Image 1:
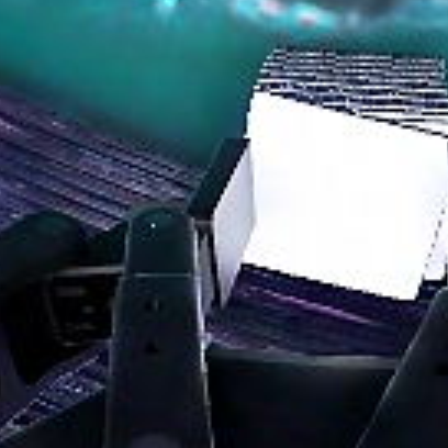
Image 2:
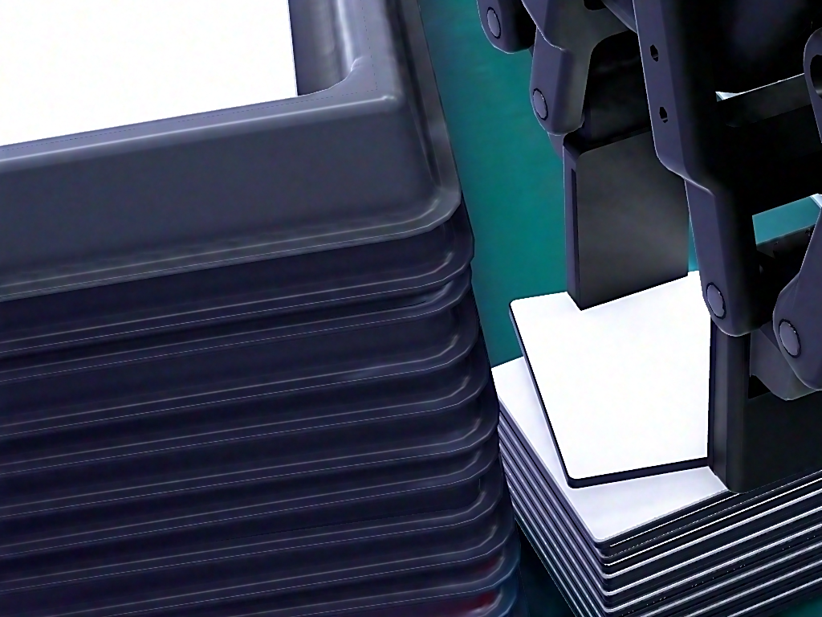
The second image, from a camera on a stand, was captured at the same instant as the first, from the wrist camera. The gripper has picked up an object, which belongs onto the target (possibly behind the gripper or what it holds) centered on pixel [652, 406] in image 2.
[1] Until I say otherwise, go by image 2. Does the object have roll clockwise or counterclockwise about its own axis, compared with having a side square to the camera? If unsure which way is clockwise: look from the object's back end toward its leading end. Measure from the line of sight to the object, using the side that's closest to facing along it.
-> counterclockwise
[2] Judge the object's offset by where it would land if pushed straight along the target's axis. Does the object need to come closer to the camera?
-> Yes.
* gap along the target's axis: 4.3 mm
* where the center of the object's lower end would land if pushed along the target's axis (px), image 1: (341, 190)
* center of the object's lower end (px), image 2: (663, 374)
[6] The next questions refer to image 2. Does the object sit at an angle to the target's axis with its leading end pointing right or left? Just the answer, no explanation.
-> left
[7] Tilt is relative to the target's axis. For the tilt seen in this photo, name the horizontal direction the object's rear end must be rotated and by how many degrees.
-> Left, 5°
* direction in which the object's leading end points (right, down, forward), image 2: [0.06, 0.77, 0.63]
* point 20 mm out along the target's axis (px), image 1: (340, 252)
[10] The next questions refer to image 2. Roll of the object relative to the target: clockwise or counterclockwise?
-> clockwise
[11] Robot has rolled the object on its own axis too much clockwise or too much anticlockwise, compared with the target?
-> clockwise
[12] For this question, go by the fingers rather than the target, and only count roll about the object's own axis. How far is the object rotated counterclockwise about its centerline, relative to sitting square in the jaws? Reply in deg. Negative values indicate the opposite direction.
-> -13
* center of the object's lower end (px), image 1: (339, 199)
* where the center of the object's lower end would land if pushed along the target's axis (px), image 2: (664, 392)
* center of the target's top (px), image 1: (349, 202)
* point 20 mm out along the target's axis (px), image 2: (644, 319)
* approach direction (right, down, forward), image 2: [0.15, 0.76, 0.64]
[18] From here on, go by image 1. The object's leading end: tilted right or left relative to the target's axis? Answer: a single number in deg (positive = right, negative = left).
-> 0
